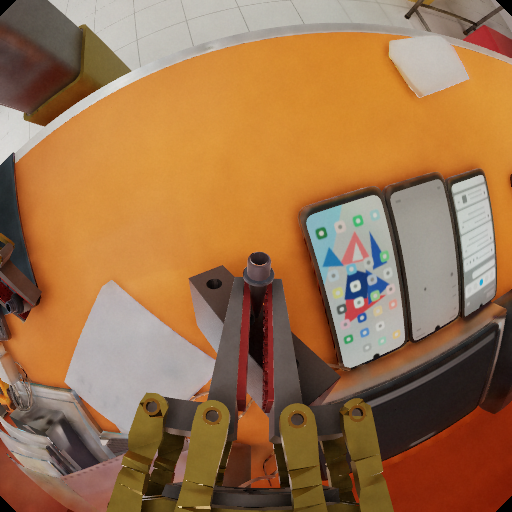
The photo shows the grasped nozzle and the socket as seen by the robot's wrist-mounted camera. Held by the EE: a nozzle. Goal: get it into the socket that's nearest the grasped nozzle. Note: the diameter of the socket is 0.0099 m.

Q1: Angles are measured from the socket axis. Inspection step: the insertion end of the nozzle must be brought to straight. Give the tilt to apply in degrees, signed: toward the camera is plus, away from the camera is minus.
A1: 7°

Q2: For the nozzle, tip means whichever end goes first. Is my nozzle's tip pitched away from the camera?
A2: Yes.

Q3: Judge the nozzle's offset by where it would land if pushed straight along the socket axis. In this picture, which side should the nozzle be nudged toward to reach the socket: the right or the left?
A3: It should be nudged toward the left.
